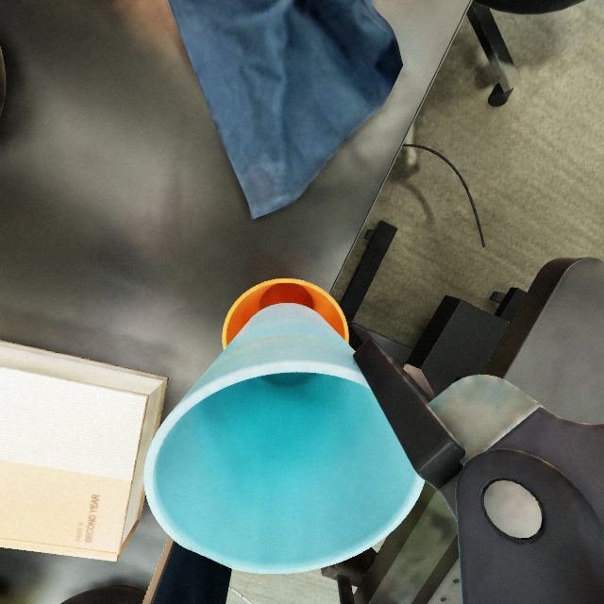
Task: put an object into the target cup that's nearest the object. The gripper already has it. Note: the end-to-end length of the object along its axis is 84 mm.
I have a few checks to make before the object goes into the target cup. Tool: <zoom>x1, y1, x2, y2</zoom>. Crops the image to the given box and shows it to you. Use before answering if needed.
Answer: <zoom>110, 170, 420, 480</zoom>
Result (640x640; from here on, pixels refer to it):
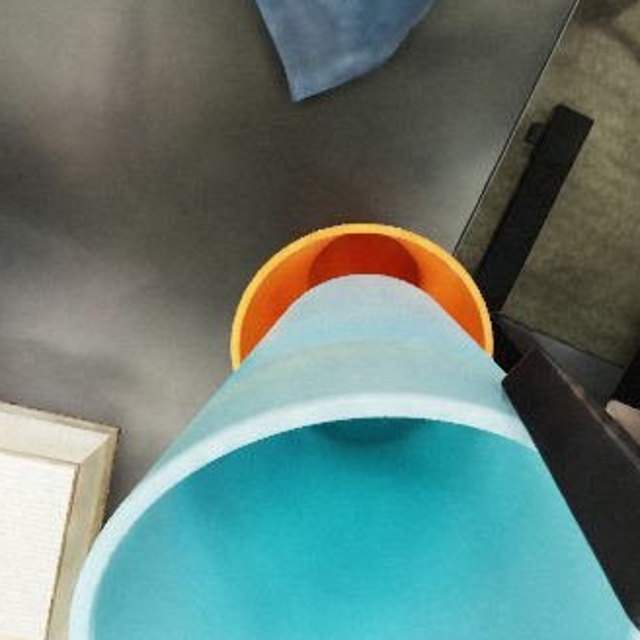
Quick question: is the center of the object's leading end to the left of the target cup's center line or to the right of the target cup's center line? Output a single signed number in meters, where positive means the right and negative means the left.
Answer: 0.0004
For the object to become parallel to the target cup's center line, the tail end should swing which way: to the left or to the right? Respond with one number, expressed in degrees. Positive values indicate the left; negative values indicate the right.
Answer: 1.2
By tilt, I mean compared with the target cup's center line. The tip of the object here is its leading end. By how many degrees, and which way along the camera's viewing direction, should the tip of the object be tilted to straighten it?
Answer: 4.4° away from the camera
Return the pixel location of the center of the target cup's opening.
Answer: [363, 353]
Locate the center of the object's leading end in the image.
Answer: [365, 362]
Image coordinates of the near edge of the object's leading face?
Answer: [366, 272]
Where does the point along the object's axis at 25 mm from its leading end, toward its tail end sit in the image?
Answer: [367, 409]
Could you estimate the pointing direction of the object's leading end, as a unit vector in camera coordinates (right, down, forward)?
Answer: [-0.08, -0.30, 0.95]
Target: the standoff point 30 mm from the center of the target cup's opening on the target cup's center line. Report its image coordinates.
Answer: [363, 400]
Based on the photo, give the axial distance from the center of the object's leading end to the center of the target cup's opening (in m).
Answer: 0.0044
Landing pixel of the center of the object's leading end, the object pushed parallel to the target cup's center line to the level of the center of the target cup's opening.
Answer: [365, 356]
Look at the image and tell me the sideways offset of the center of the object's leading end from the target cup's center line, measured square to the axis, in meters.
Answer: 0.0010
